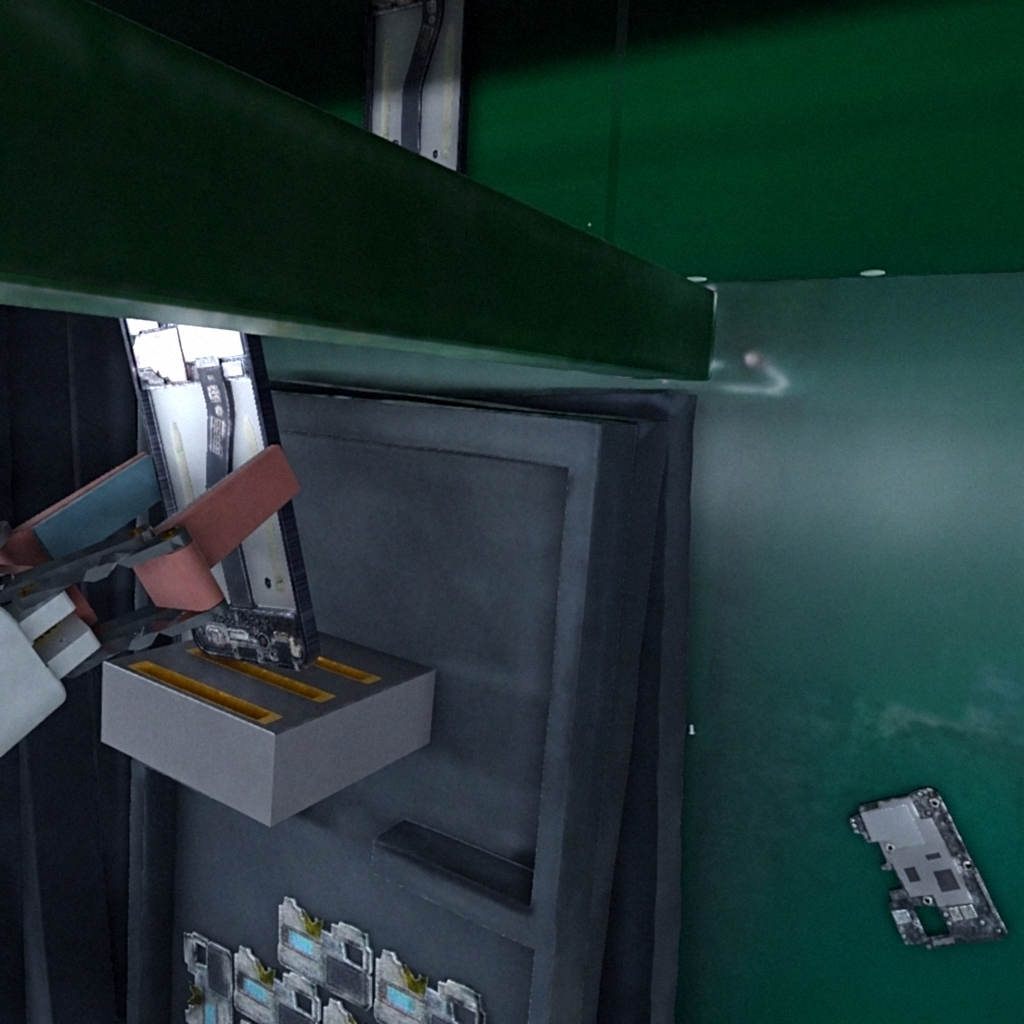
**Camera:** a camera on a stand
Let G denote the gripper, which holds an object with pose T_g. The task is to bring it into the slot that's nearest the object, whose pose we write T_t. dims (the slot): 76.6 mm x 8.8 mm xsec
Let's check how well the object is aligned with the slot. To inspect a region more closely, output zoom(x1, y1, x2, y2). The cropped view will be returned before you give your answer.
zoom(40, 250, 550, 760)
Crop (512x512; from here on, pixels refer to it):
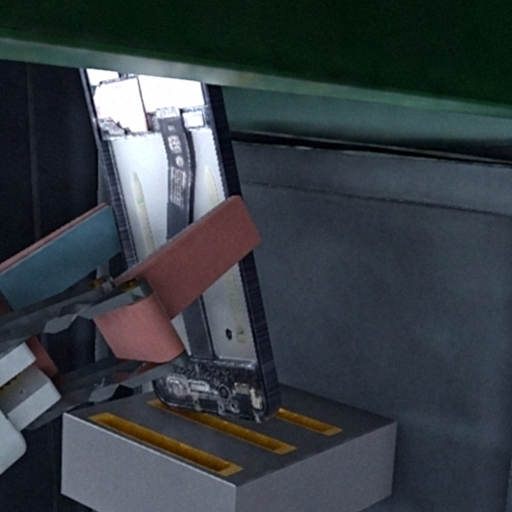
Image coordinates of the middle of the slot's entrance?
(217, 424)
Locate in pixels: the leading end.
(218, 412)
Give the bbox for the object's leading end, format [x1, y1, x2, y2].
[163, 401, 277, 424]
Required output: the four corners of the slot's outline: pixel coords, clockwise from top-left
(152, 404), (168, 400), (288, 445), (273, 451)
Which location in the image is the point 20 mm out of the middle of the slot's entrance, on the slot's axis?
(219, 380)
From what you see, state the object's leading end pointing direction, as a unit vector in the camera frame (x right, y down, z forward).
[0.13, 0.97, 0.22]
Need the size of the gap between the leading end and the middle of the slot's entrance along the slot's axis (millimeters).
5.6 mm
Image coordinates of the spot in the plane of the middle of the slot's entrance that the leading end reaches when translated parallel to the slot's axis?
(217, 424)
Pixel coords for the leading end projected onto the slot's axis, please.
(218, 412)
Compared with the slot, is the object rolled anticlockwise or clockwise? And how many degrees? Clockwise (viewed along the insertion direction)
0 deg
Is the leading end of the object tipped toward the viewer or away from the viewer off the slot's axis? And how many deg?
0 deg
